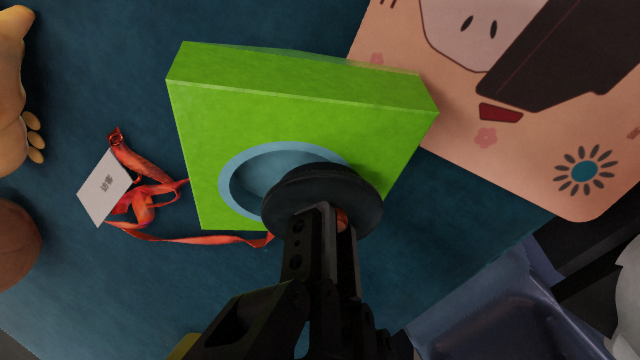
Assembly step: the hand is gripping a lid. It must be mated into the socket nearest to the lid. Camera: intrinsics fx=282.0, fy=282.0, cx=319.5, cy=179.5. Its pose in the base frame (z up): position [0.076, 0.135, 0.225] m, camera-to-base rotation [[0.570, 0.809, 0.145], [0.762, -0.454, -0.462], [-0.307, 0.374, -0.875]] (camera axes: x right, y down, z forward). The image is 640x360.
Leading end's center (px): (321, 194)
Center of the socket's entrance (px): (288, 190)
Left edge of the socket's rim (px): (230, 194)
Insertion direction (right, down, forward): [-0.08, -0.78, 0.62]
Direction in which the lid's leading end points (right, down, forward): [-0.03, -0.72, 0.69]
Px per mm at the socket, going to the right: 1.8
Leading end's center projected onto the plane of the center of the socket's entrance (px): (320, 187)
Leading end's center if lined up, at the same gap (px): (288, 196)
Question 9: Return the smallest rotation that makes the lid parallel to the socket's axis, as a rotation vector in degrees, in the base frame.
[0, 6, 0]
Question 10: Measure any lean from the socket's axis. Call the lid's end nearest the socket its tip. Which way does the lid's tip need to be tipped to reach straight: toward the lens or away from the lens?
Toward the lens, by 5°.
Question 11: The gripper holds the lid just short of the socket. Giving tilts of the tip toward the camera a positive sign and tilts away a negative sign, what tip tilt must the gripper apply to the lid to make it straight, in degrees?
+5°
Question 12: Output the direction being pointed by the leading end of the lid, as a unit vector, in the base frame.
[-0.50, -0.01, -0.87]
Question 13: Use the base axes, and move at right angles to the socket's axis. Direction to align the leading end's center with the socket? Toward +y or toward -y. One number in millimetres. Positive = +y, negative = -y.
-14
